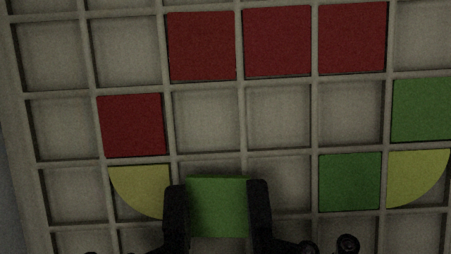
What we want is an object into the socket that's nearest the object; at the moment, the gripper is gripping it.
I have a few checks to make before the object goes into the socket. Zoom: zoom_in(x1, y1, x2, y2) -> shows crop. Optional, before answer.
zoom_in(150, 104, 300, 254)
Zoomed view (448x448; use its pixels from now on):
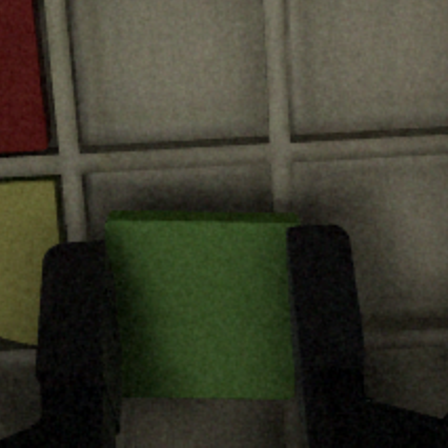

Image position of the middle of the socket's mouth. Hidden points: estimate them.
(182,256)

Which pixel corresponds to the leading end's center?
(202,300)

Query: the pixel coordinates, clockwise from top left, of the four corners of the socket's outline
(80,172), (272,162), (280,337), (96,347)

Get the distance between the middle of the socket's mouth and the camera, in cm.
15.9 cm

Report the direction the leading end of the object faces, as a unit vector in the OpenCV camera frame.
[-0.01, -0.24, 0.97]

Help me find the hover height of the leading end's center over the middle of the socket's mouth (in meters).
0.0074

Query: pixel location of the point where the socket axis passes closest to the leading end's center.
(180,279)

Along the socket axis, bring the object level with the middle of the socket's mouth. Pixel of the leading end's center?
(203,277)

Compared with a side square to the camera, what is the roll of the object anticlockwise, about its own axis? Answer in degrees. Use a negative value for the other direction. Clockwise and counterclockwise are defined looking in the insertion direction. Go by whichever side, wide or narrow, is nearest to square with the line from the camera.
0

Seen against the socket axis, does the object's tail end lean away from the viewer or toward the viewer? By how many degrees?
0°

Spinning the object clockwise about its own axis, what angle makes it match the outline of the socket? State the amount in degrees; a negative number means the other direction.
-5

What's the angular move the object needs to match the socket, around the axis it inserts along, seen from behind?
5 degrees counterclockwise

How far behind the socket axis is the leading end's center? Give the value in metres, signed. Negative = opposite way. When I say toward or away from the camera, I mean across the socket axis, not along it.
+0.0029

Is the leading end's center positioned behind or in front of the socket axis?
behind

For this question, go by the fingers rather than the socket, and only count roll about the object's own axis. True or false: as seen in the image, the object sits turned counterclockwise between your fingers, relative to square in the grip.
False

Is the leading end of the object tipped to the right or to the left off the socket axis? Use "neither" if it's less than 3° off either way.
neither

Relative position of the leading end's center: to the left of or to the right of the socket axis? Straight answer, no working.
right
